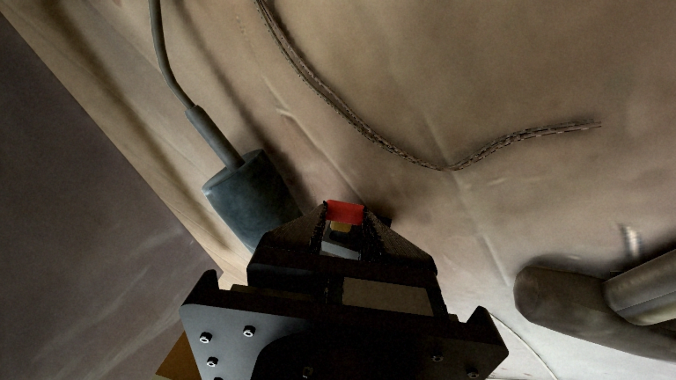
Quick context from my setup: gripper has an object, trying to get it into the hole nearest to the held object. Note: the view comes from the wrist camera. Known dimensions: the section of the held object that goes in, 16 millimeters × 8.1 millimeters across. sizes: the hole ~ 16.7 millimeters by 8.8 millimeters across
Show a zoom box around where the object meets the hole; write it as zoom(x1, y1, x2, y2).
zoom(280, 170, 380, 270)
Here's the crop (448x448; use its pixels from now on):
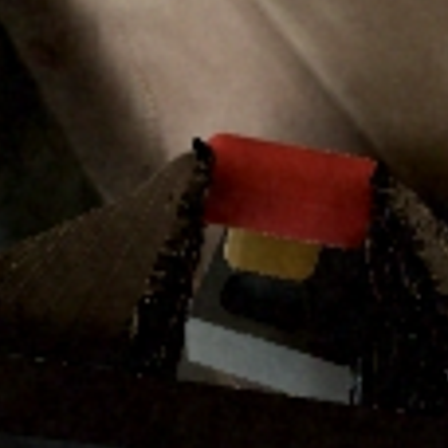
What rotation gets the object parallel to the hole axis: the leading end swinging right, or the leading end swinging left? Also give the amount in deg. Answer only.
Right, 6 degrees
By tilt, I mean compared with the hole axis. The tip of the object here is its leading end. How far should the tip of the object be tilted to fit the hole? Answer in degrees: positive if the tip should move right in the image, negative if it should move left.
+6°
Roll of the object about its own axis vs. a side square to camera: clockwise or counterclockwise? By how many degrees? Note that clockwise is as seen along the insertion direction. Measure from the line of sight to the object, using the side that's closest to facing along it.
Counterclockwise, 5 degrees
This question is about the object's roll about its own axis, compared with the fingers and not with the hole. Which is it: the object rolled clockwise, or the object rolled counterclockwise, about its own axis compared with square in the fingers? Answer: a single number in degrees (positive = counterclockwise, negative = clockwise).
-2
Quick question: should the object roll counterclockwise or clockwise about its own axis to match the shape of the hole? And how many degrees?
Clockwise, 12 degrees
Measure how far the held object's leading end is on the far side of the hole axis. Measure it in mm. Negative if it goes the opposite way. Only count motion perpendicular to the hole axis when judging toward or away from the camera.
2.0
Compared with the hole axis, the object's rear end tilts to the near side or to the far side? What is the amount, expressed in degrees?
Near side, 5 degrees
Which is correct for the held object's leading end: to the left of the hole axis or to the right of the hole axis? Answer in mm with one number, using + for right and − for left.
0.4
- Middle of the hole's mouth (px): (265, 301)
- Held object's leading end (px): (269, 260)
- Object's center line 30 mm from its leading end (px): (291, 169)
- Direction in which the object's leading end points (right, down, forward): [-0.11, 0.59, 0.80]
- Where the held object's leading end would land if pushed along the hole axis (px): (268, 291)
